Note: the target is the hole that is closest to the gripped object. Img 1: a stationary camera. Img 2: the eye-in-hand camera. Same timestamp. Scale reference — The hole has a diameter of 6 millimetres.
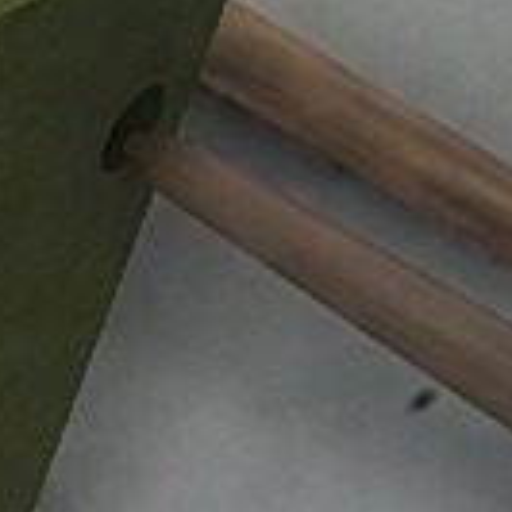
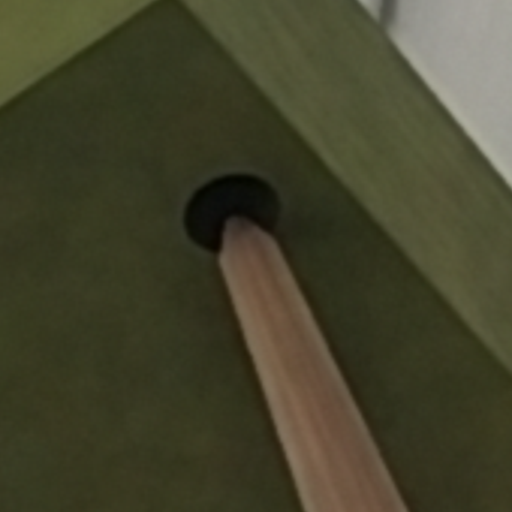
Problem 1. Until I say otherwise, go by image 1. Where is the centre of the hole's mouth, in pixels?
(132, 128)
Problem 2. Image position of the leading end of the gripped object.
(129, 140)
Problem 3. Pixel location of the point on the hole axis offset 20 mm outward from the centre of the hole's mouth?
(415, 305)
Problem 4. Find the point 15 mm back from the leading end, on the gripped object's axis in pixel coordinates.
(343, 271)
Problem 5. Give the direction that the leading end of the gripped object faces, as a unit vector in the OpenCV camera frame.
[-0.74, -0.54, 0.40]
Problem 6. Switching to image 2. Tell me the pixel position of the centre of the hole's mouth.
(232, 213)
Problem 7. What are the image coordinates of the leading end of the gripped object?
(235, 223)
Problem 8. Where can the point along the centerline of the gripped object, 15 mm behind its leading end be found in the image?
(301, 381)
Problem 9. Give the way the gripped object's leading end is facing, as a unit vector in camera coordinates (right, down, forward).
[-0.30, -0.73, 0.61]
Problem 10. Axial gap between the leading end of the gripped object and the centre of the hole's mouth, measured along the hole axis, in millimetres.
0.2 mm
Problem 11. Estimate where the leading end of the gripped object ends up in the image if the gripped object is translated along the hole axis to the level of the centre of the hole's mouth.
(235, 222)
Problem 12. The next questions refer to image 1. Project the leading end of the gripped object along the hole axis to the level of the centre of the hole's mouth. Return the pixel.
(127, 138)
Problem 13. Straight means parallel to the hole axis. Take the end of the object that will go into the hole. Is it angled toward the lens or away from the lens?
Toward the lens
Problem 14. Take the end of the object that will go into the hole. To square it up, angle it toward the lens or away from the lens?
Away from the lens
